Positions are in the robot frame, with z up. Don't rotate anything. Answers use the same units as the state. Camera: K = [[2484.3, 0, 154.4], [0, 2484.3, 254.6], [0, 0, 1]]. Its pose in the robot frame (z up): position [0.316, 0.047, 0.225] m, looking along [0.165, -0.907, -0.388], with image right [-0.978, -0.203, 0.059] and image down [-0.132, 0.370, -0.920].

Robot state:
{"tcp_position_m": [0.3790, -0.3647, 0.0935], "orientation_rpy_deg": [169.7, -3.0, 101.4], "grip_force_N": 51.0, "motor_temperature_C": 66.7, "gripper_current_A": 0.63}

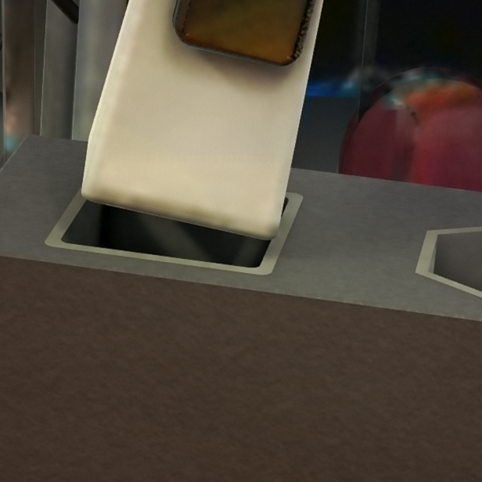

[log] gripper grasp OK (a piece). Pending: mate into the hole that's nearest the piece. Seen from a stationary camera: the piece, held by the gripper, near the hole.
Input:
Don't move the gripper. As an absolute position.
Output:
[0.3790, -0.3647, 0.0935]
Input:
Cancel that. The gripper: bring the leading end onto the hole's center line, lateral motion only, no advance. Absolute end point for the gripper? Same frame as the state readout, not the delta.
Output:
[0.3787, -0.3643, 0.0935]
